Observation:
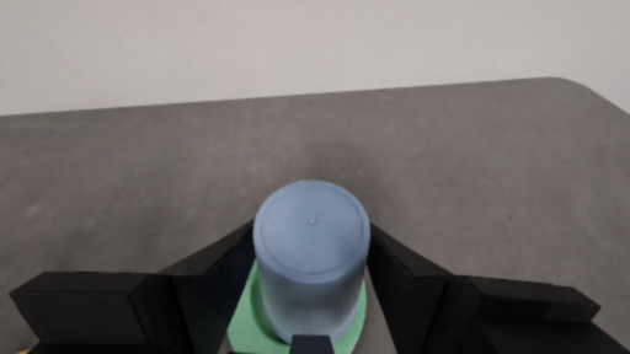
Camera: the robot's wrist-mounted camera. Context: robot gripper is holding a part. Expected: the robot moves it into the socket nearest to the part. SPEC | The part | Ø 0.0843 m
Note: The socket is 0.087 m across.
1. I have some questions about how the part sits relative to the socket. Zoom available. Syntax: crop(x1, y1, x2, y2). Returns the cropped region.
crop(200, 154, 400, 354)
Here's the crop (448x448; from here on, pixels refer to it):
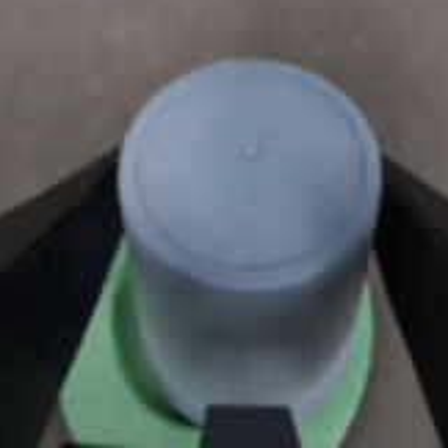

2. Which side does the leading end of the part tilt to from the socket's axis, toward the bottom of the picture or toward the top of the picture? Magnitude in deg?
12° down

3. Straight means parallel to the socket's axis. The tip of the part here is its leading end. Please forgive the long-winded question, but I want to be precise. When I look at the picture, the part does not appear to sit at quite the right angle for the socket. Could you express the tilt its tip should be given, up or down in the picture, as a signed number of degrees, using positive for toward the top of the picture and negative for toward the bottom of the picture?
+12°

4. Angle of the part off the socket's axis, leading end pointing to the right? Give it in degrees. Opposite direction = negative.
0

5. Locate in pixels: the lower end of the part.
(248, 296)

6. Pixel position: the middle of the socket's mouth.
(215, 300)

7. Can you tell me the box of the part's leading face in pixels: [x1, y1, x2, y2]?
[140, 196, 355, 437]

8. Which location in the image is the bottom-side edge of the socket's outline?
(208, 434)

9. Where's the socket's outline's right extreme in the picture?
(316, 300)

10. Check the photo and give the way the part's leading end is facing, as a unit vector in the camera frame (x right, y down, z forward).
[-0.02, 0.71, 0.71]

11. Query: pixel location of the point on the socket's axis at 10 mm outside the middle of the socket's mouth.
(213, 298)

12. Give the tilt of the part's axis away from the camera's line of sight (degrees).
15

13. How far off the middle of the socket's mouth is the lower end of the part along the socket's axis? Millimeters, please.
Unclear from nearly end-on: about 2 to 24 mm. A look from the side would settle it.

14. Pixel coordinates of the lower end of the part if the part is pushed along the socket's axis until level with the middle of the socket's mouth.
(248, 299)
